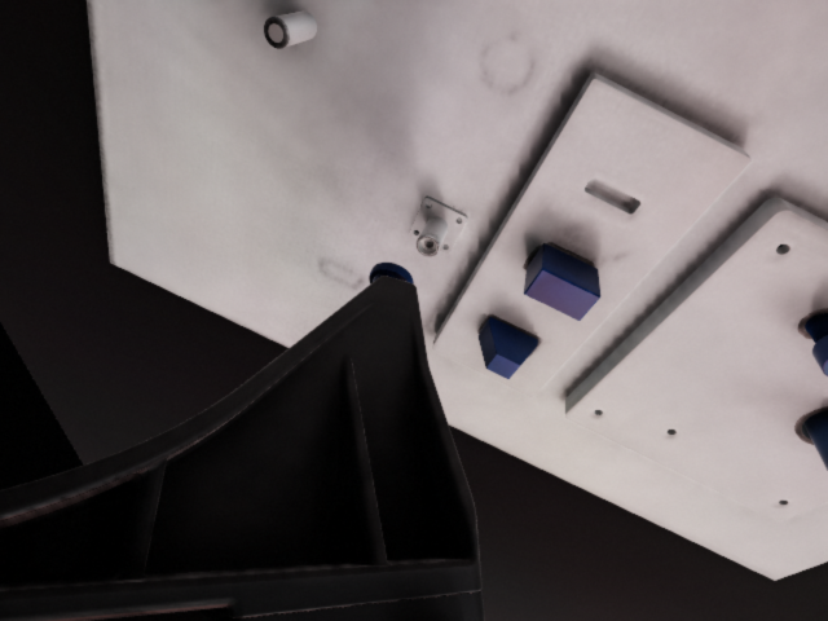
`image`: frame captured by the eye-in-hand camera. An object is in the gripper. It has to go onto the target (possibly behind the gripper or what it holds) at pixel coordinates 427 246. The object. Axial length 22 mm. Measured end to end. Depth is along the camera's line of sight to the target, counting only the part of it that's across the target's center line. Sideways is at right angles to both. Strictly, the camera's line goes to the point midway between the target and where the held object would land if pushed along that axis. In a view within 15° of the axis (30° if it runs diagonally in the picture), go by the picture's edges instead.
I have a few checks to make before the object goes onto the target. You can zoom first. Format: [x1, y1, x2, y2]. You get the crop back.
[340, 220, 470, 350]
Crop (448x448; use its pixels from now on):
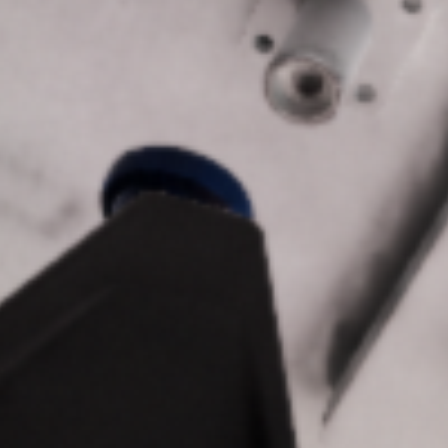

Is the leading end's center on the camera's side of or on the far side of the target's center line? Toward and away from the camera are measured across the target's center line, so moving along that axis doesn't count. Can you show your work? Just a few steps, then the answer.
Leading end at [181, 195], target at [302, 91]
Gap along the axis ≈ 16.7 mm
Pushed straight on, it lands at [229, 109]
Its miss has a component of 49.8 px away from the camera
Scale that way ≈ 8.4 px/mm
Offset = 49.8 / 8.4 = 5.9 mm
Final answer: far side

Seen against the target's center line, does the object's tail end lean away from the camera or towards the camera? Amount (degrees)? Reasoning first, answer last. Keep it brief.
If it were straight, the object would be seen about 37° from end-on
It's seen about 52° from end-on
Its tail end leans 52 - 37 = 15° away from the camera, so its leading end points towards the camera
Final answer: away, 15°

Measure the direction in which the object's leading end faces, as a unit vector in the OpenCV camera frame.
[0.26, -0.77, 0.58]
